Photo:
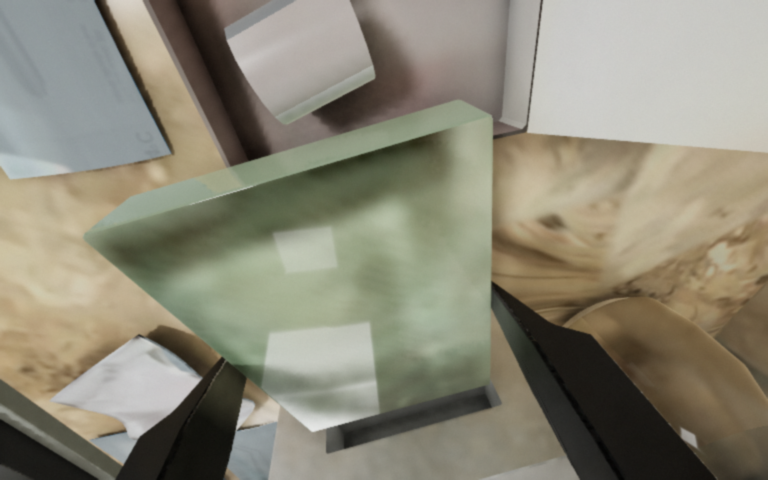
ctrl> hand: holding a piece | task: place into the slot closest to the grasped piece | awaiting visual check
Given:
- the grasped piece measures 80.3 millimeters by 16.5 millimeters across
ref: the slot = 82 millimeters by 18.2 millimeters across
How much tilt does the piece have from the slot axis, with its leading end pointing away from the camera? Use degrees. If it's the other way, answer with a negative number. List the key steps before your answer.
Leading end at (397, 389)
50 mm back along its center line: (367, 327)
If it were straight, that would be at (368, 319)
The difference has a component of 7.1 px closer to the camera
At about 2.23 px/mm, that's 7.1 / 2.23 = 3.2 mm
Its tail end leans asin(3.2 / 50) = 4° that way, so its leading end points farther from the camera
=> 4
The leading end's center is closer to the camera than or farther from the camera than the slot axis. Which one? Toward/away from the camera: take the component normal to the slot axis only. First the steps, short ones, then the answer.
Leading end at (397, 389), slot at (409, 408)
Gap along the axis ≈ 13.6 mm
Pushed straight in, it lands at (402, 403)
Its miss has a component of 7.1 px farther from the camera
Scale that way ≈ 2.19 px/mm
Offset = 7.1 / 2.19 = 3.2 mm
=> Farther
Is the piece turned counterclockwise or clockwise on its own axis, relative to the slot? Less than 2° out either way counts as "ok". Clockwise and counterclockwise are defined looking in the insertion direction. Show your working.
Across its leading end, its midline runs from (312, 412) to (482, 366)
Matched to the slot, that would run from (312, 414) to (482, 365)
So it's rolled about 1° clockwise
=> ok
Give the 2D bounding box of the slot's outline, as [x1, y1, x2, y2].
[325, 366, 502, 454]
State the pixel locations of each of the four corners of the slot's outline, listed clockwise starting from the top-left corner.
(326, 411), (484, 366), (502, 404), (325, 454)
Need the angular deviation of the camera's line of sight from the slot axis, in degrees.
25°
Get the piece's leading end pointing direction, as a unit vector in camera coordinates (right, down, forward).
[0.23, 0.76, 0.61]
